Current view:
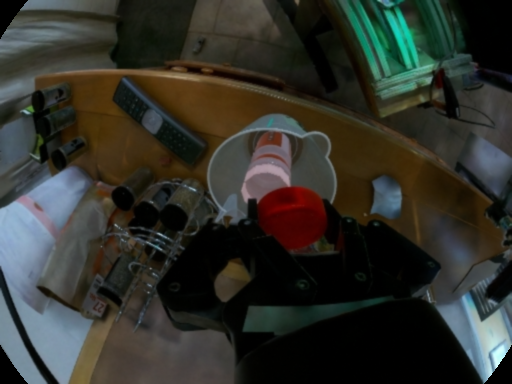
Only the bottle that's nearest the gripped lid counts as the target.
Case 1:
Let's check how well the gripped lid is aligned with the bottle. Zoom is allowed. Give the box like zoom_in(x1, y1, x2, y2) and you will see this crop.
zoom_in(210, 110, 380, 280)
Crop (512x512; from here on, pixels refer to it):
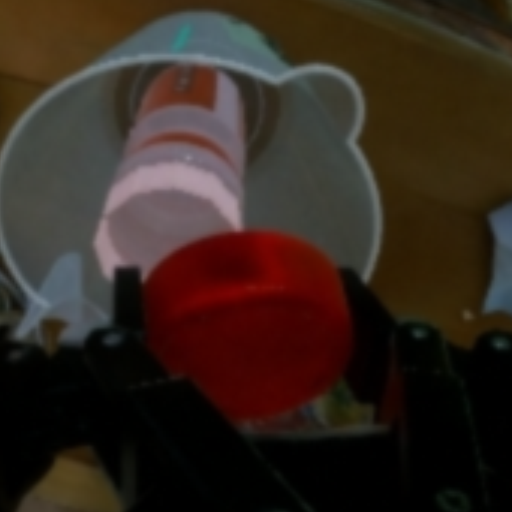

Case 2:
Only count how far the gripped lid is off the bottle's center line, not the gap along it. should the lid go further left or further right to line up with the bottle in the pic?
further left

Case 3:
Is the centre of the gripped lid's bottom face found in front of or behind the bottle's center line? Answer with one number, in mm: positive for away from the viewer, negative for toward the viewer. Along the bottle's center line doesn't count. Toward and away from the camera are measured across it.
-9.0

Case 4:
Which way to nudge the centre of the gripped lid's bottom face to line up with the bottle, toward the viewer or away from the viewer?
away

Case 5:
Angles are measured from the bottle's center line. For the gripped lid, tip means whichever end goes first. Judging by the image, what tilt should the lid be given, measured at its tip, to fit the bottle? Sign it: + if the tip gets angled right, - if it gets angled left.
6.5°

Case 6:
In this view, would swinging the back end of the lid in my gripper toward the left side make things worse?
No

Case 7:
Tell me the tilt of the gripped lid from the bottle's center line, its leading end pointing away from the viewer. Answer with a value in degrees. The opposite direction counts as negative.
-8.7

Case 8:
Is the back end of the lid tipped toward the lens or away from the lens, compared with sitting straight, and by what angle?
Away from the lens, 8.7°
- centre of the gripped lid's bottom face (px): (240, 306)
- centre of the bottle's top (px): (168, 250)
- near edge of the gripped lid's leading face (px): (253, 228)
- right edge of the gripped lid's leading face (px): (339, 305)
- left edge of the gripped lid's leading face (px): (136, 307)
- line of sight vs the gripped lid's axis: 48.9°
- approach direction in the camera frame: [0.13, -0.56, 0.82]
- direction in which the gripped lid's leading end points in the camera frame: [0.01, -0.68, 0.73]
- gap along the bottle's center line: 36.7 mm
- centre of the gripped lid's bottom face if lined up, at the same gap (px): (156, 326)
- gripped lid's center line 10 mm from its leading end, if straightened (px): (240, 332)
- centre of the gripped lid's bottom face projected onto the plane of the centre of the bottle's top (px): (239, 232)
